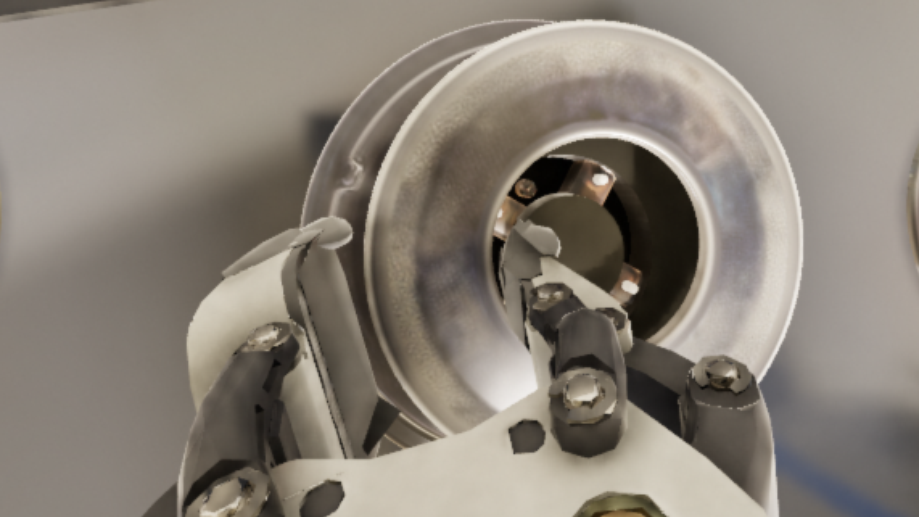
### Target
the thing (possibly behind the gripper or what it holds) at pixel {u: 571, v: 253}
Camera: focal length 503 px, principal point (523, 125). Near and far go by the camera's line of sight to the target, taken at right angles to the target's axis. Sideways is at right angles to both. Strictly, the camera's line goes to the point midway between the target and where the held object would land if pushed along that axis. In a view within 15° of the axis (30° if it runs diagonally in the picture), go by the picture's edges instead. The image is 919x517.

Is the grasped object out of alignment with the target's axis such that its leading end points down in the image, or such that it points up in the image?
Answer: up
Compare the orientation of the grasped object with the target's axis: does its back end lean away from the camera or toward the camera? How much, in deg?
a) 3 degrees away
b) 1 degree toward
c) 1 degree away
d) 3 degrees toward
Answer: d
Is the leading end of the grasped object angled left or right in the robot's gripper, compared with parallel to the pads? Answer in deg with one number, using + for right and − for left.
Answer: -1
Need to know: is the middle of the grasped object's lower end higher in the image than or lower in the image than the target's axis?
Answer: higher
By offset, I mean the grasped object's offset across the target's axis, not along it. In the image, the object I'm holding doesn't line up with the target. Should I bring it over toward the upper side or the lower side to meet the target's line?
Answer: lower
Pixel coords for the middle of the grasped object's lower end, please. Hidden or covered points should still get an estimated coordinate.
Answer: (598, 245)
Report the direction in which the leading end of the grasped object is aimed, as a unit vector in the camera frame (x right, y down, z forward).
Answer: [-0.18, 0.03, 0.98]
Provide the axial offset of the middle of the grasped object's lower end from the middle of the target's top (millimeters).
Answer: 22.8 mm
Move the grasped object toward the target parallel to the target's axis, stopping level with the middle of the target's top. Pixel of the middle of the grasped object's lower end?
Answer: (572, 236)
